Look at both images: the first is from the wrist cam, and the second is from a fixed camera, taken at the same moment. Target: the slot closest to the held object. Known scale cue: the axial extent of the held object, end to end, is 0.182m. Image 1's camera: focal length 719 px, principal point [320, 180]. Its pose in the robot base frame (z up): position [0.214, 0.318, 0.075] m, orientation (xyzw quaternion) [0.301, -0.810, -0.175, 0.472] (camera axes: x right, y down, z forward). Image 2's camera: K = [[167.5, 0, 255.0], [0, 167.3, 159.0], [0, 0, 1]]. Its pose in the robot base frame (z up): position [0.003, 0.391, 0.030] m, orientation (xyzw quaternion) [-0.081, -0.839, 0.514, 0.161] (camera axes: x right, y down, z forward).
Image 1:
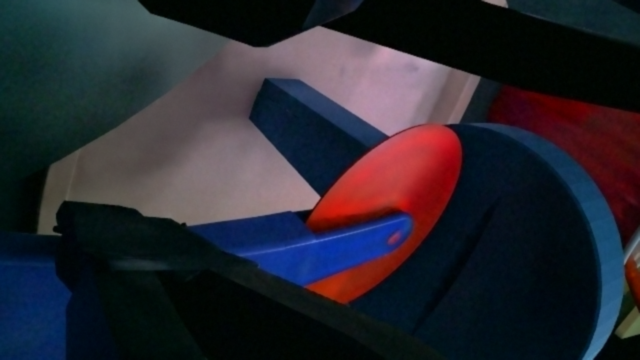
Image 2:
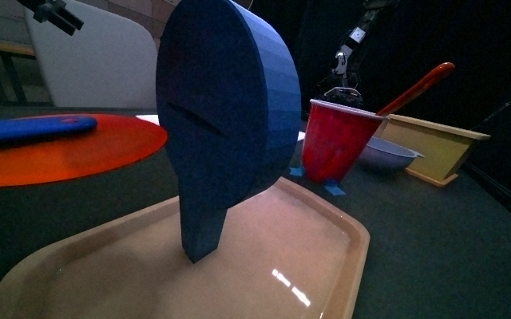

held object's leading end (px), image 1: [441, 213]
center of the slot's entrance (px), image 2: [191, 117]
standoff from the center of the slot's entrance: 0.0068 m
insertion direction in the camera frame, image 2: [0.68, -0.19, 0.71]
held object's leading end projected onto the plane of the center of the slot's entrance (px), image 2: [176, 127]
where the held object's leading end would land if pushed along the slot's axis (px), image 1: [452, 210]
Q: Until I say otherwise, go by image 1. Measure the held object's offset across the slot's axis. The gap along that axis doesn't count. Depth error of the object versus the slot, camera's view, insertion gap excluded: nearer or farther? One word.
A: nearer
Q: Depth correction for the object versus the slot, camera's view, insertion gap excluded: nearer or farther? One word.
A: farther
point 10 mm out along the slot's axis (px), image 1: [436, 275]
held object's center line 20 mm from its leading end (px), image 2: [110, 134]
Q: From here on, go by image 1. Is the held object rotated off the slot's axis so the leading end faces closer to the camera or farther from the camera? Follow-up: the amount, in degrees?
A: 1.6° closer
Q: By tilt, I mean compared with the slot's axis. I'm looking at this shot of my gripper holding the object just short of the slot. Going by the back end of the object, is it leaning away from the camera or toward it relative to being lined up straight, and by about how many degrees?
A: Away from the camera, 1.6°
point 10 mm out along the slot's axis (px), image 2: [167, 117]
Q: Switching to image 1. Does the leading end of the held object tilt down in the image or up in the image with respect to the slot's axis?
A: down
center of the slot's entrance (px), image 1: [453, 269]
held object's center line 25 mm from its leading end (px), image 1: [389, 219]
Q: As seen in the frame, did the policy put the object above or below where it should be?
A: Above
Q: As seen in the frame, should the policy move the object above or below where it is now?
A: Below
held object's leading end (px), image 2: [162, 128]
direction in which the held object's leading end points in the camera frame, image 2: [0.70, -0.24, 0.68]
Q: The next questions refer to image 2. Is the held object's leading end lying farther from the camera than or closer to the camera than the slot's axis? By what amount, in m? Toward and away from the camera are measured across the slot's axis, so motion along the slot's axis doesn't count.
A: 0.0170 m farther
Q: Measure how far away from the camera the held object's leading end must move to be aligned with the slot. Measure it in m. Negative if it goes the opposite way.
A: -0.0170
